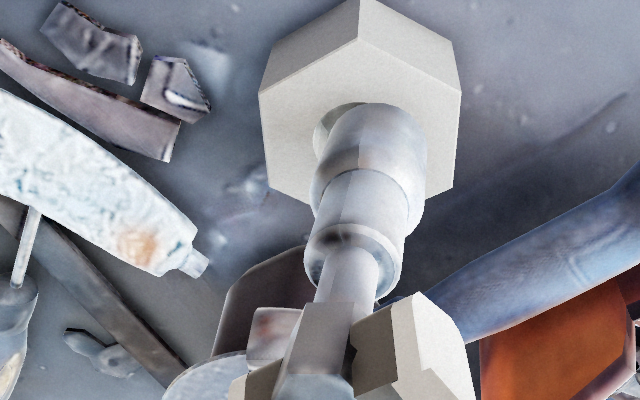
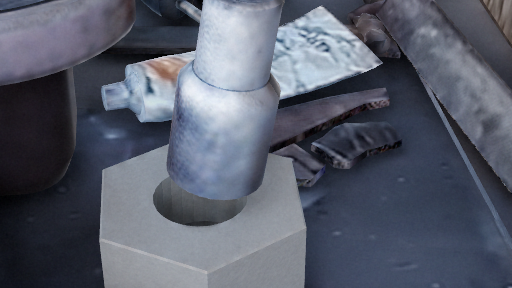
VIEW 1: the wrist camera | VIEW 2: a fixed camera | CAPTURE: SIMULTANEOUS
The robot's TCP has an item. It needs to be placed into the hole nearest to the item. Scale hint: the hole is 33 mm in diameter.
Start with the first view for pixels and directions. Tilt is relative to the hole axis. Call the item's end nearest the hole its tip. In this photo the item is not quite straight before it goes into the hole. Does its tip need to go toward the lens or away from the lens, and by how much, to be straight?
Toward the lens, 7°

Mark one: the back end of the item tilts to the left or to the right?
left

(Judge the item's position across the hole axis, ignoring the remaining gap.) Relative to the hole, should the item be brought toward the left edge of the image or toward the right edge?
It should be brought toward the left edge.

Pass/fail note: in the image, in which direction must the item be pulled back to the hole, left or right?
Left

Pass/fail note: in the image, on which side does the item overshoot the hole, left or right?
Right

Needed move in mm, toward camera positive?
-9 mm

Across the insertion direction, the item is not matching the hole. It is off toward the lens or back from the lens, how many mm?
Toward the lens, 9 mm.

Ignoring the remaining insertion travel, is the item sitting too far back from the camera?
No.
